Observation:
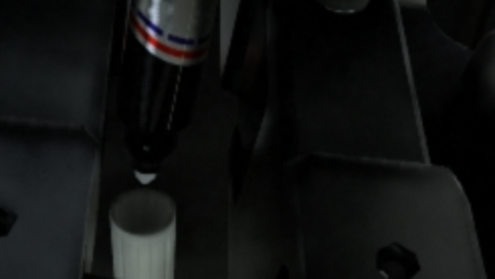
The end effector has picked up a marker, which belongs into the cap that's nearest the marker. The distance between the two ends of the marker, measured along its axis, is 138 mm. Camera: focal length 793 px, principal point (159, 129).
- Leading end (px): (144, 181)
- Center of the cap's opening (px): (142, 209)
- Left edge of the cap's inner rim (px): (114, 209)
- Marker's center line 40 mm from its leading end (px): (166, 22)
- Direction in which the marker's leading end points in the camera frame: [-0.10, 0.69, 0.72]
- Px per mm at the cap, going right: 4.9
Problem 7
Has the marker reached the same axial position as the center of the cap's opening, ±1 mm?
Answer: No
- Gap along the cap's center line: 8.2 mm
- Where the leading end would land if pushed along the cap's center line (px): (144, 209)
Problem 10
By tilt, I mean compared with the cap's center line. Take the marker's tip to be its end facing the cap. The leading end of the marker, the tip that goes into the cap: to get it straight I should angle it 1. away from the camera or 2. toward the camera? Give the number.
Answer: 2
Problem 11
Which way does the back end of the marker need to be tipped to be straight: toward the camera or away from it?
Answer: The back end needs to be tipped away from the camera.
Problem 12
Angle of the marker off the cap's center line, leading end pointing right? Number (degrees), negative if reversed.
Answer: -6
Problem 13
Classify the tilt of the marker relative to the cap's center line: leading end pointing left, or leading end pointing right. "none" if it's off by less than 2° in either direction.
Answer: Left
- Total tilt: 7°
